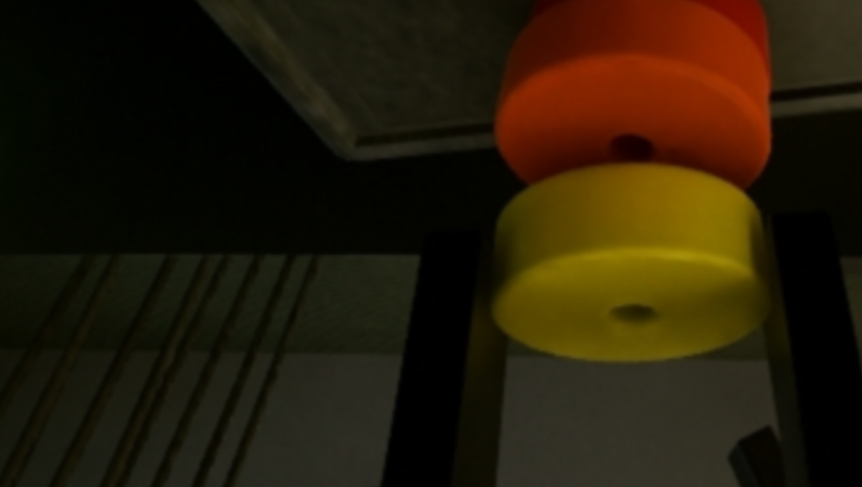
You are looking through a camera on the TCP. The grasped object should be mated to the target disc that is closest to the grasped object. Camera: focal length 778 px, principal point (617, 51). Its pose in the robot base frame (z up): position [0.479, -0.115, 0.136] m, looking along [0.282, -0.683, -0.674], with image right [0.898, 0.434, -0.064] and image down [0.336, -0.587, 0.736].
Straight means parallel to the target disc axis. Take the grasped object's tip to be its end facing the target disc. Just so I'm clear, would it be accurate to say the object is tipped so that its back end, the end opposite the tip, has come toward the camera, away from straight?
No

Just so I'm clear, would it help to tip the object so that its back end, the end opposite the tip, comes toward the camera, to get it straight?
Yes

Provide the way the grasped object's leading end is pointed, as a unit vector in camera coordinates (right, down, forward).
[-0.02, -0.77, 0.64]

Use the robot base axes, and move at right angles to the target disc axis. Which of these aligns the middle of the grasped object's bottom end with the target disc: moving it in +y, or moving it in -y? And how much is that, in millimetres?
+y, 10 mm

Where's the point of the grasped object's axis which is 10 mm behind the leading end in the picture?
(631, 304)

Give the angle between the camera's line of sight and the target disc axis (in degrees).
55°

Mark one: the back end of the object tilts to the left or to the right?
right

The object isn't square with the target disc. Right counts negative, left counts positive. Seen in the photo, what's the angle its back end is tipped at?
-5°

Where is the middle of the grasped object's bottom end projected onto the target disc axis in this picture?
(629, 181)

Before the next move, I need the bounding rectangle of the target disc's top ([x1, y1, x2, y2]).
[493, 60, 771, 223]

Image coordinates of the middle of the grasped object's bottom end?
(628, 228)

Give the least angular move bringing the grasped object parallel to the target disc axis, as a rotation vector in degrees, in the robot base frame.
[0, -5, 0]

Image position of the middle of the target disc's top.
(631, 152)

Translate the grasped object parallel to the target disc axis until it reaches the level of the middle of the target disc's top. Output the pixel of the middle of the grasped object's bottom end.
(630, 200)

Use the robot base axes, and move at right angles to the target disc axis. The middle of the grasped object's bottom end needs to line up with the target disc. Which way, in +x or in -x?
-x

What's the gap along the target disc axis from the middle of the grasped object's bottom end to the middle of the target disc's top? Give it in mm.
4 mm

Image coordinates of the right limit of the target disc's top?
(770, 161)

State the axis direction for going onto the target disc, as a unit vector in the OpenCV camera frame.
[0.06, -0.74, 0.67]

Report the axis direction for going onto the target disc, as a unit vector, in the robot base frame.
[0.00, 0.00, -1.00]

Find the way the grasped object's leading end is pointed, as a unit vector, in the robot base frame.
[-0.09, 0.00, -1.00]

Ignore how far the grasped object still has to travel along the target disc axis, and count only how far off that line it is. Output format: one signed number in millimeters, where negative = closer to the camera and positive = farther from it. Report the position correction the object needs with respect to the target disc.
-11

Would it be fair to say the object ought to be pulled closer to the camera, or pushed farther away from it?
pulled
